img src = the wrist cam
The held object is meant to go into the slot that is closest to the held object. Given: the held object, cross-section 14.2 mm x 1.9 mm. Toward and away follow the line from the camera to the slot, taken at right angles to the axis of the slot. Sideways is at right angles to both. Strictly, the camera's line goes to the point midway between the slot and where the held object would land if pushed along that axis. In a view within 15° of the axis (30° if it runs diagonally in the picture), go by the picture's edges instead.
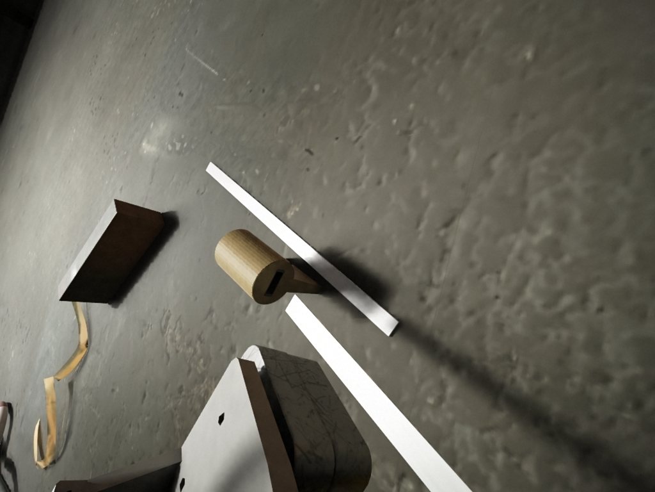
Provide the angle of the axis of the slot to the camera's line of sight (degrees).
50

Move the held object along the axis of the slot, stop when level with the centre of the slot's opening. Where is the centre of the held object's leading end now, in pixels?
(271, 285)

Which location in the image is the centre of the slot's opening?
(274, 283)

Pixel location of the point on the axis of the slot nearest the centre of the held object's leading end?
(294, 300)

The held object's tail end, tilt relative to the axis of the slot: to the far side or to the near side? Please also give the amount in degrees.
9 deg to the near side

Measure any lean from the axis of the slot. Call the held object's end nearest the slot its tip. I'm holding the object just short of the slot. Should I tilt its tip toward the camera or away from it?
Toward the camera.

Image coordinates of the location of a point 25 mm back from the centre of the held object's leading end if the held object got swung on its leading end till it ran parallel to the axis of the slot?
(313, 322)

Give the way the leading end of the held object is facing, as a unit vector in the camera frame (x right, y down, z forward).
[-0.55, -0.42, 0.73]

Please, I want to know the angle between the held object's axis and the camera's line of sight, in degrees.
46

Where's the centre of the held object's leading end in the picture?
(291, 302)

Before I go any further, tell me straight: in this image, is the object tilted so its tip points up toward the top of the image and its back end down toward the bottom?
Yes

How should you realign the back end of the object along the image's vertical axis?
Tilt it up

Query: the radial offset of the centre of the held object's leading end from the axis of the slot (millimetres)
2.9
